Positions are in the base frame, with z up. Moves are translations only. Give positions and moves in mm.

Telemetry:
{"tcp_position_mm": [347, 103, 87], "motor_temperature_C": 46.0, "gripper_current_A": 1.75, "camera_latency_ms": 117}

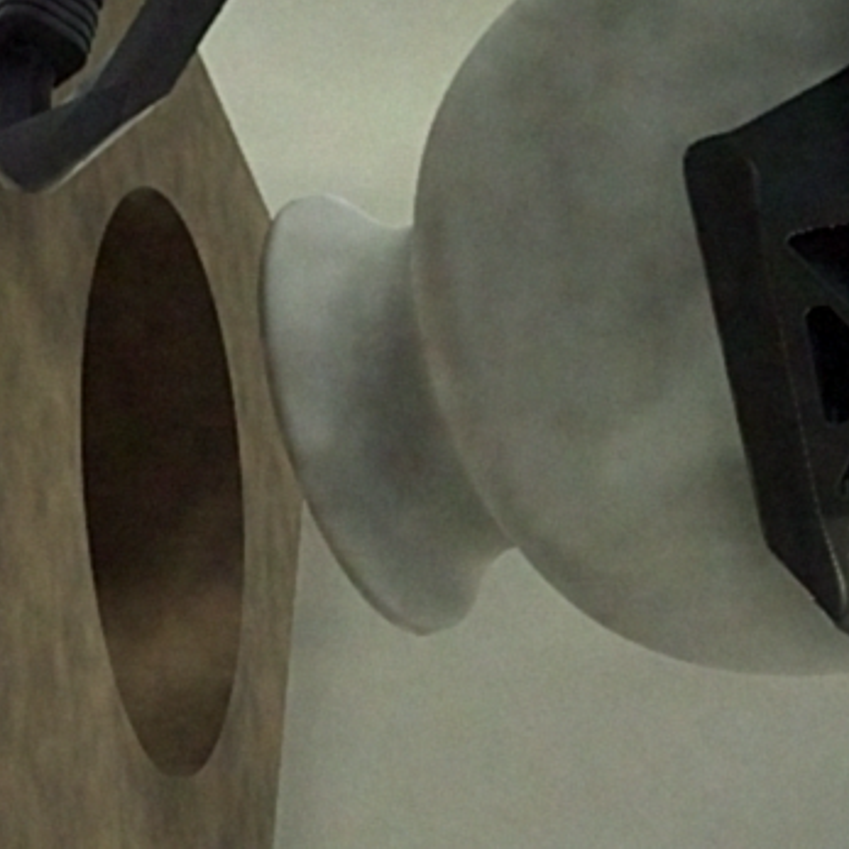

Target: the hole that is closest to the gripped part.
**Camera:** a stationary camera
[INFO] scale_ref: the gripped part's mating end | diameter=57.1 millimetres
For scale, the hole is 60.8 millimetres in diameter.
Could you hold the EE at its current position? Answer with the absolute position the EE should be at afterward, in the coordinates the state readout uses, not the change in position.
[347, 103, 87]
